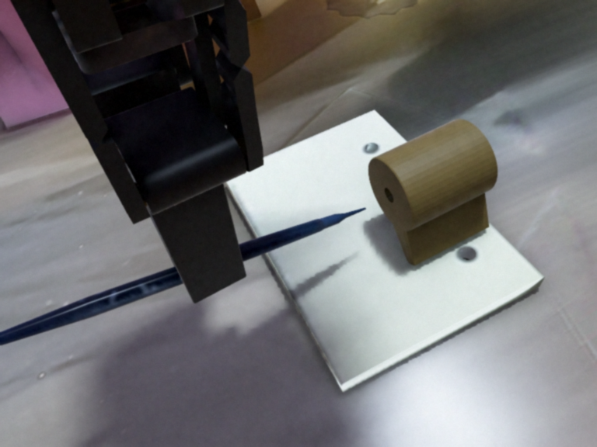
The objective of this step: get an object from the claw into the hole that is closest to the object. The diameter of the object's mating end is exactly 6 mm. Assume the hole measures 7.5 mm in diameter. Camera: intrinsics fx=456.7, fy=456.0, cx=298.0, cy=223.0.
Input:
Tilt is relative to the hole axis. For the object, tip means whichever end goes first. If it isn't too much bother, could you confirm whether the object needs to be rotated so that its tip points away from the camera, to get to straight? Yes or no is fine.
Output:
No
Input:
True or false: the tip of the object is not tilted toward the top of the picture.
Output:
True
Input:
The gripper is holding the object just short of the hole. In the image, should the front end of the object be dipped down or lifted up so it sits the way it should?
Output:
up
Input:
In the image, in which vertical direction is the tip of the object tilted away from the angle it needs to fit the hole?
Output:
Down
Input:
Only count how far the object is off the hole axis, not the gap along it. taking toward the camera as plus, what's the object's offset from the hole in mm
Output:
-7 mm
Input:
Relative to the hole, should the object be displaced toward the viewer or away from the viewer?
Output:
Toward the viewer
